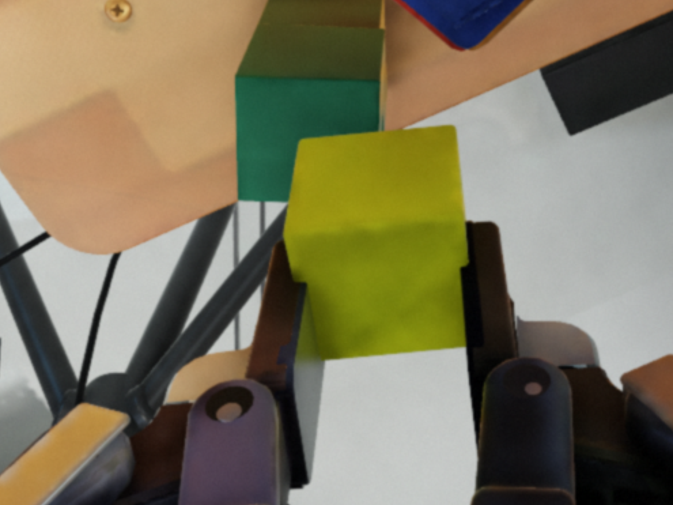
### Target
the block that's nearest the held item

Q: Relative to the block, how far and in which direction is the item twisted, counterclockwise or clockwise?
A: It's twisted 8° counterclockwise.
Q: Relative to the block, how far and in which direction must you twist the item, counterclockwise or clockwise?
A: Twist it 8° clockwise.
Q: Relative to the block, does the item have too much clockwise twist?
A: No.
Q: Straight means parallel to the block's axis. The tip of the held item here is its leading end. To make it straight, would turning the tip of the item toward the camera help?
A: No
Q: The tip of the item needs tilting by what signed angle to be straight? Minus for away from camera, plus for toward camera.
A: -6°
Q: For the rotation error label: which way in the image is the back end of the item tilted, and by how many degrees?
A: Right, 2°
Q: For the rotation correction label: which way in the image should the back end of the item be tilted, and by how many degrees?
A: Left, 2°
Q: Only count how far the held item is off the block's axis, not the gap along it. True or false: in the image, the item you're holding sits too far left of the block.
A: False
